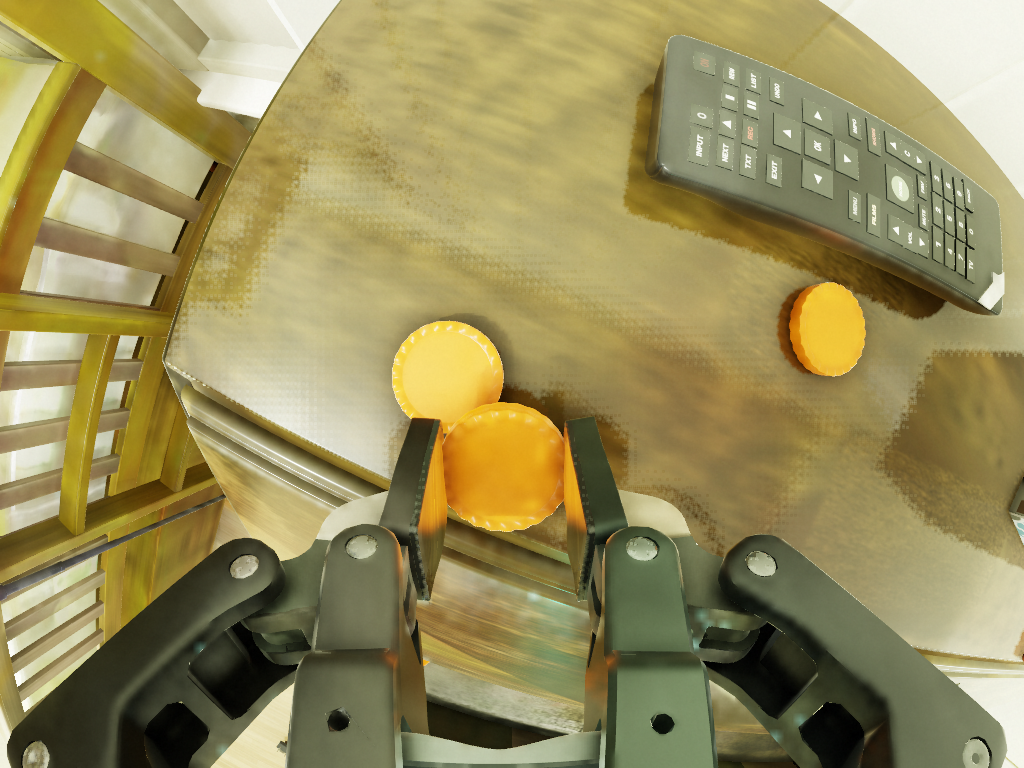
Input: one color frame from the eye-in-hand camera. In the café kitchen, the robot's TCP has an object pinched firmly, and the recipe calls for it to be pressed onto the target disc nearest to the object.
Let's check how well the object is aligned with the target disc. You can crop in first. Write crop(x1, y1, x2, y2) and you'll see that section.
crop(280, 240, 650, 610)
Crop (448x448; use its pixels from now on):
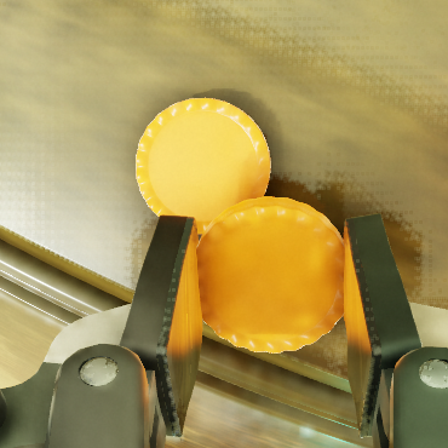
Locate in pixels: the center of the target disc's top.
(201, 166)
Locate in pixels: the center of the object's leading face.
(271, 270)
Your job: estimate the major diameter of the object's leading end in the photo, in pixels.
155 px
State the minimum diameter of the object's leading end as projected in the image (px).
140 px
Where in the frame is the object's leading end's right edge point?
(348, 270)
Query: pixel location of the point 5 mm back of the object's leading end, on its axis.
(270, 280)
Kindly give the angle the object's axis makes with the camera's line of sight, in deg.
24°
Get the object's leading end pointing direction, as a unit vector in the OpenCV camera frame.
[0.00, -0.24, 0.97]
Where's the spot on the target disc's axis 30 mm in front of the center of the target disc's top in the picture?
(178, 175)
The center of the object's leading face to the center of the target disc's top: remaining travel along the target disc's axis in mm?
Unclear from nearly end-on: about 13 to 27 mm. A side view would help.
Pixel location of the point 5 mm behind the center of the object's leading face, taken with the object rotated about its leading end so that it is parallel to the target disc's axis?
(271, 276)
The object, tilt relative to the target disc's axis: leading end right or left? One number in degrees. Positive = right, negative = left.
0
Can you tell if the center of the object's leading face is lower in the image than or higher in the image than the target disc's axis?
Lower
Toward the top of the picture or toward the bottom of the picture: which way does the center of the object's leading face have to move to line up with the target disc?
Up
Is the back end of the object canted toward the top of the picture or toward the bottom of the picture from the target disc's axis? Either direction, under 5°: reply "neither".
Down
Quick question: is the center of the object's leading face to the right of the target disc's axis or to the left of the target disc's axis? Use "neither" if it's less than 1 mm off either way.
Right
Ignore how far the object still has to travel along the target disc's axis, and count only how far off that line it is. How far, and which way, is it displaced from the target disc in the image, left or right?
16.3 mm right
